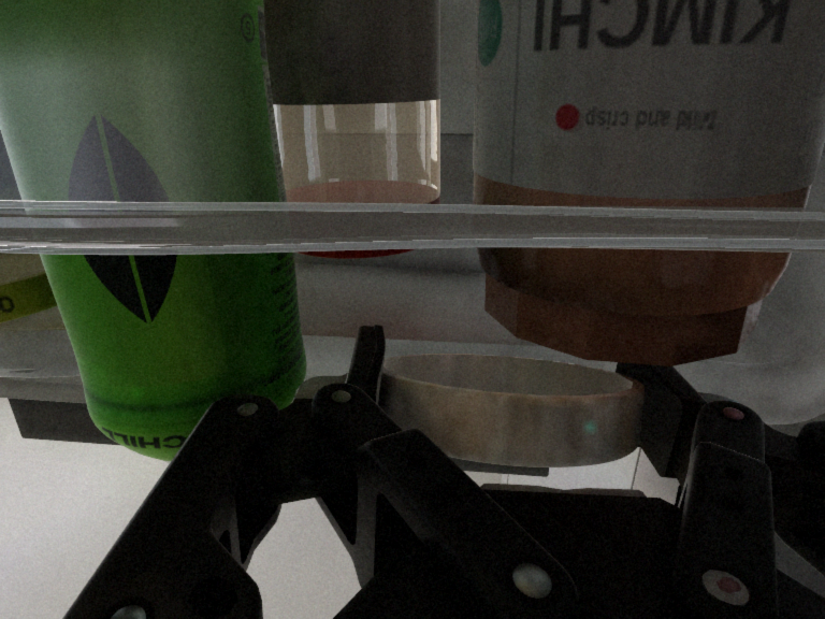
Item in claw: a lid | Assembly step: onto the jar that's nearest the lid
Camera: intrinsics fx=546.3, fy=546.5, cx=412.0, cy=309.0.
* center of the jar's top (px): (609, 305)
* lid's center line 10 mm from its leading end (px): (501, 405)
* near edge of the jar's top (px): (617, 364)
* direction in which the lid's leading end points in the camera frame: [0.05, -1.00, -0.04]
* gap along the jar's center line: 20.0 mm
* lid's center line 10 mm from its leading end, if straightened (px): (502, 400)
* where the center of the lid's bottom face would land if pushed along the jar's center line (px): (506, 305)
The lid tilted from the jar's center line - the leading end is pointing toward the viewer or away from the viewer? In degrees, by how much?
21° away
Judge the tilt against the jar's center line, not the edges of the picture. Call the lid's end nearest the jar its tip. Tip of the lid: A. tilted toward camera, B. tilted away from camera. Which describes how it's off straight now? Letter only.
B
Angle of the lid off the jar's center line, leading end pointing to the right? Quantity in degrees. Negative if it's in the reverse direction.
-1
